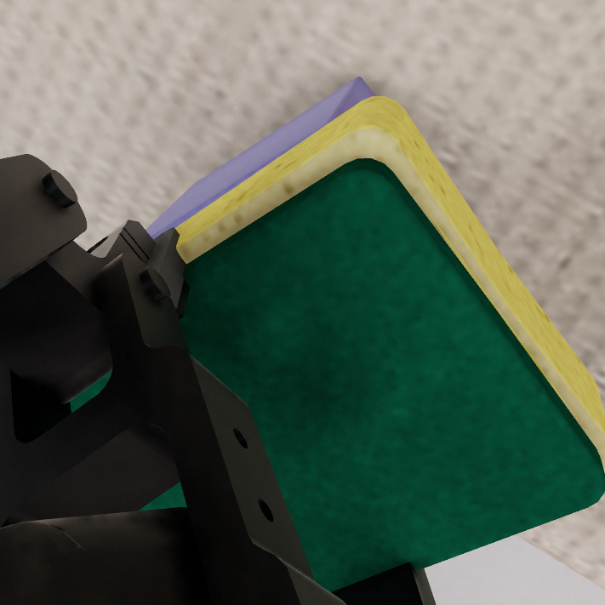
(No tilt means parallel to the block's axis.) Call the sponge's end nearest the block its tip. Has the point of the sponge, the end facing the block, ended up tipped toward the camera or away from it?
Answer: Toward the camera
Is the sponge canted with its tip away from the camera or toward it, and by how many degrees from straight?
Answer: Tip toward the camera, 4°
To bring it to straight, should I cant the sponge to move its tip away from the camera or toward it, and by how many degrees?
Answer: Tip away from the camera, 4°
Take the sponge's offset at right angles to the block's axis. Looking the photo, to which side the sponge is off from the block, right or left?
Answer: Right
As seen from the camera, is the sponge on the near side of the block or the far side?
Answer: near
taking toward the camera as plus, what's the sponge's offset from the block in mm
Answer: +4.4 mm
